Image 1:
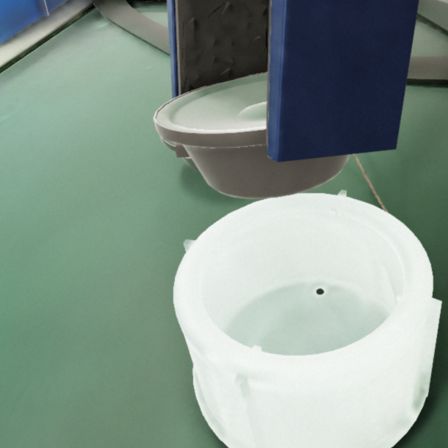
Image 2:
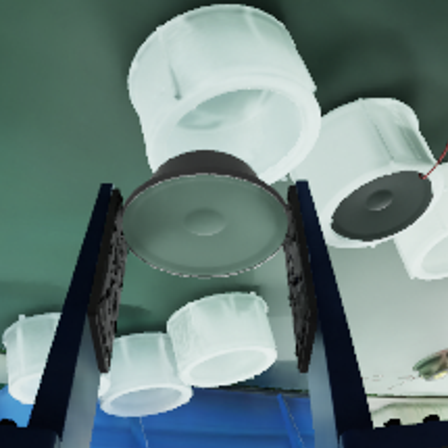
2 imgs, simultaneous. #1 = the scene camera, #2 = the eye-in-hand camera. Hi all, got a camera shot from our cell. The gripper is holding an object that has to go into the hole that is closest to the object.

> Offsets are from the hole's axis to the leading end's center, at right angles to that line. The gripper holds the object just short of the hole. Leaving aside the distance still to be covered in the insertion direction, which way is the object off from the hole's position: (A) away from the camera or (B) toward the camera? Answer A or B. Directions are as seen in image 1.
A

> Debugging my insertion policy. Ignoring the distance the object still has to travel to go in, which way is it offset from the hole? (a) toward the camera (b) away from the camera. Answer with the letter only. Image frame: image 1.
b

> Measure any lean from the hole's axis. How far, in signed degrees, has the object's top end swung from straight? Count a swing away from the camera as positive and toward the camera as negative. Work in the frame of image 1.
+12°

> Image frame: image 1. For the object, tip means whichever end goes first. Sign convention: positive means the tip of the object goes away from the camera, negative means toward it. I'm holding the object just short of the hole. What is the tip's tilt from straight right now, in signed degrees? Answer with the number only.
-12

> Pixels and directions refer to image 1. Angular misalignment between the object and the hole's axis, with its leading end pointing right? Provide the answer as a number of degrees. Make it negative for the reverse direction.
+2

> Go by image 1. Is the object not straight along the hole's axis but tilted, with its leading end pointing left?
no

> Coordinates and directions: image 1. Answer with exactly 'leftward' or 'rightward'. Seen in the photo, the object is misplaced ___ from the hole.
leftward
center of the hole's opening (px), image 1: (300, 268)
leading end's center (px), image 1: (277, 173)
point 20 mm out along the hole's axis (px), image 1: (293, 204)
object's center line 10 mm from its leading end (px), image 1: (271, 134)
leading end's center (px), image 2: (204, 183)
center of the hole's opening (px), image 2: (236, 143)
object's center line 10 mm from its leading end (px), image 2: (204, 206)
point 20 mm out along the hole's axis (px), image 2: (251, 187)
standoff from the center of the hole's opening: 18.0 mm
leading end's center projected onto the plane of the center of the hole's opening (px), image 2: (193, 142)
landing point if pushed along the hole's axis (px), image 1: (284, 228)
